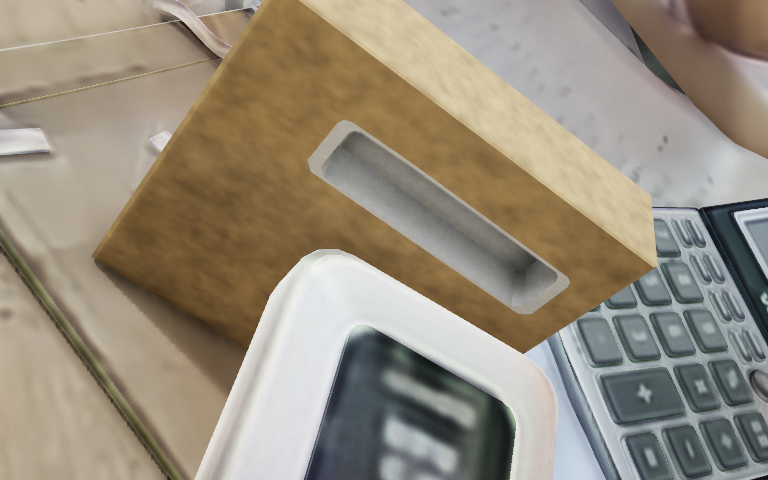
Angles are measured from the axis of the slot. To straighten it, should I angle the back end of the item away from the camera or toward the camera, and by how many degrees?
Toward the camera, 8 degrees
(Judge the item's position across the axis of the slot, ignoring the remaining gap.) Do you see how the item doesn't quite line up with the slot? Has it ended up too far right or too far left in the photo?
It's ended up too far right.
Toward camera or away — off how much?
5.1 mm toward the camera.
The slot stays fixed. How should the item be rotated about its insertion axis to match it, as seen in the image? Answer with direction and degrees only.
clockwise 2 degrees
